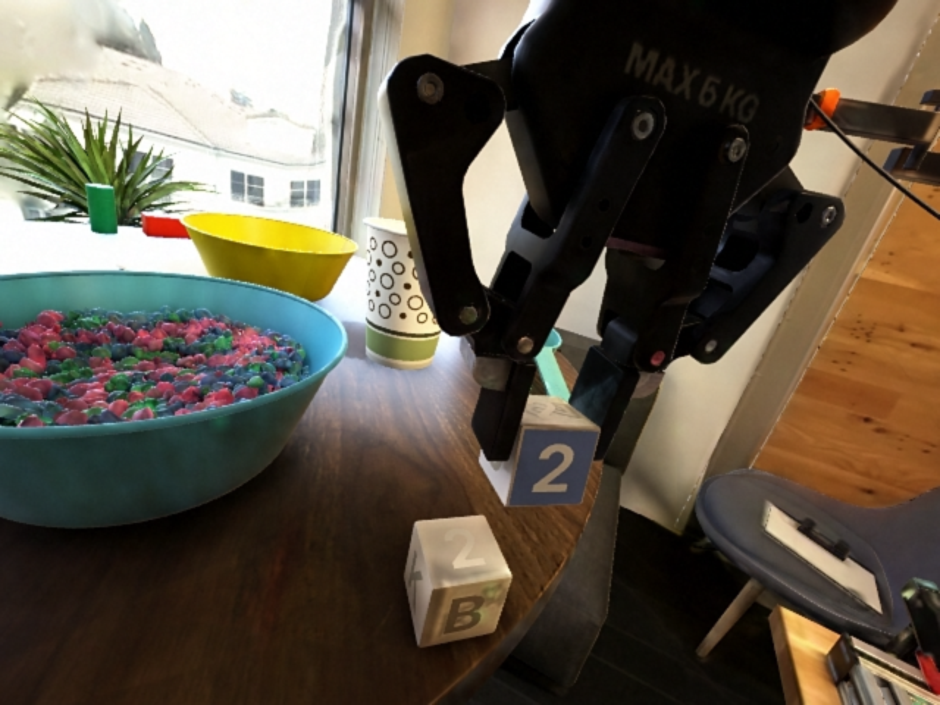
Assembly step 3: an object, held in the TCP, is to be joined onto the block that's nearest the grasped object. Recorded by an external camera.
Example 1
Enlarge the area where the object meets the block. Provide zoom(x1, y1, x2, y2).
zoom(390, 330, 710, 650)
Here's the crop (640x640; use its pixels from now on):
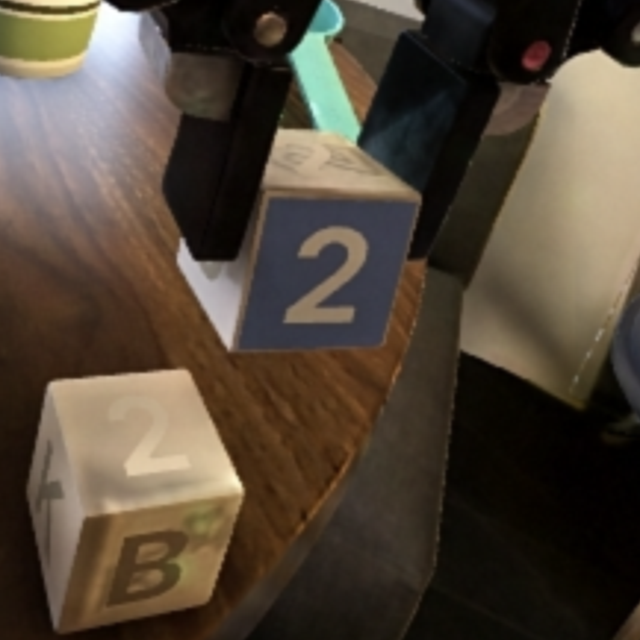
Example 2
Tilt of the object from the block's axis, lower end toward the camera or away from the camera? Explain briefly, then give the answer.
If it were straight, the object would be seen about 54° from end-on
It's seen about 61° from end-on
Its tail end leans 61 - 54 = 7° away from the camera, so its lower end points toward the camera
Answer: toward
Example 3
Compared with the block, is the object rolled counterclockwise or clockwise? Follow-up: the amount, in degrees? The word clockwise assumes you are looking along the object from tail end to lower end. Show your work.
Across its lower end, its midline runs from (198, 305) to (344, 303)
Matched to the block, that would run from (200, 308) to (341, 300)
So it's rolled about 4° clockwise
Answer: clockwise, 4°
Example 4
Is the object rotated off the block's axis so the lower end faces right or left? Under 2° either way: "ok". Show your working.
Lower end at (273, 304)
20 mm back along its center line: (295, 205)
If it were straight, that would be at (302, 213)
The difference has a component of 7.9 px left
At about 5.78 px/mm, that's 7.9 / 5.78 = 1.4 mm
Its tail end leans asin(1.4 / 20) = 4° that way, so its lower end points right
Answer: right
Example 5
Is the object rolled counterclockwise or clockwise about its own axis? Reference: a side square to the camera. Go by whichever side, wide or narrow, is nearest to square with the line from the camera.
counterclockwise
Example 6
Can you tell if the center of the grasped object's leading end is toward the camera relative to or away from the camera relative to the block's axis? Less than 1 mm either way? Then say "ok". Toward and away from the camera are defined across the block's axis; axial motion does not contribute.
away
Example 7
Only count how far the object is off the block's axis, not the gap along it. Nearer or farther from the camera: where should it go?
nearer
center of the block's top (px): (142, 432)
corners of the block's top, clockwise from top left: (46, 378), (189, 365), (248, 492), (83, 518)
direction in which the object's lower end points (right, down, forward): [-0.16, 0.96, 0.23]
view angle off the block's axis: 44°
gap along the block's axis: 24.8 mm
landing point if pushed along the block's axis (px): (241, 406)
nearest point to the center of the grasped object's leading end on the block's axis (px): (170, 324)
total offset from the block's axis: 22.0 mm
